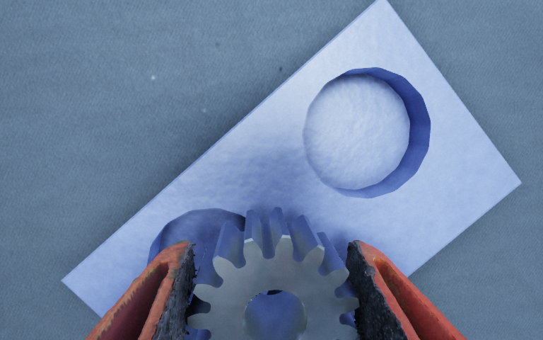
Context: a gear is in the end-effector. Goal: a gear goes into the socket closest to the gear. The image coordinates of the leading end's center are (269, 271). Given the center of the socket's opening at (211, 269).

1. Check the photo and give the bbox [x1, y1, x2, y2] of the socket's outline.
[147, 208, 273, 326]
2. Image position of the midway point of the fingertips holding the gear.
(271, 269)
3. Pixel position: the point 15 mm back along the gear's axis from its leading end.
(272, 297)
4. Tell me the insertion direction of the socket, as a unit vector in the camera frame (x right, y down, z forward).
[-0.06, -0.15, 0.99]
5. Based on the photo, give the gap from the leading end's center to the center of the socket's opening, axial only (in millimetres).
12
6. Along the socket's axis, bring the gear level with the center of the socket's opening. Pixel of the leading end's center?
(267, 256)
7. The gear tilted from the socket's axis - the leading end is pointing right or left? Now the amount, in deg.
0°
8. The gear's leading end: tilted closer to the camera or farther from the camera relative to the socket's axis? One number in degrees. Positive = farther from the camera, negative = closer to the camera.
0
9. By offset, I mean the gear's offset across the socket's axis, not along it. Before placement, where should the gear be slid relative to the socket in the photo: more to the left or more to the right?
It should be slid more to the left.
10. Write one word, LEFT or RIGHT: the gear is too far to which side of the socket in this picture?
RIGHT
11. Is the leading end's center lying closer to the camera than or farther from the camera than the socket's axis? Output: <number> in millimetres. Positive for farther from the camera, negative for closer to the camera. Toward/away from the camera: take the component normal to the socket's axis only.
-6
